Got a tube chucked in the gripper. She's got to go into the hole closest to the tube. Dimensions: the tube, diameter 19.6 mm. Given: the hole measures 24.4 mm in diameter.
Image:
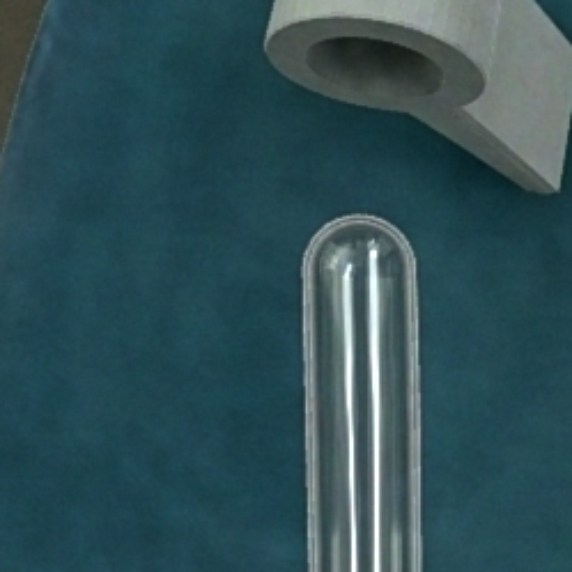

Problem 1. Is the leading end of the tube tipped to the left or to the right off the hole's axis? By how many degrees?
12.0° left

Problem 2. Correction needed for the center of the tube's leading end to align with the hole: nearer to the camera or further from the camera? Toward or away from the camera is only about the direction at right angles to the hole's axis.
nearer

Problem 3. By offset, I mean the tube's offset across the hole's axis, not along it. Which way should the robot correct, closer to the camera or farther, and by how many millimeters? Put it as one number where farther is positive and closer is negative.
-7 mm
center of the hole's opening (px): (374, 69)
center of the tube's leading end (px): (357, 217)
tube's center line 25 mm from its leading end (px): (361, 355)
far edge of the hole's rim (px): (369, 94)
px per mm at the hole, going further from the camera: 2.3

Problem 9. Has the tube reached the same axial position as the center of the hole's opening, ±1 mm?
no
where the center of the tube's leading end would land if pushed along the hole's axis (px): (383, 87)
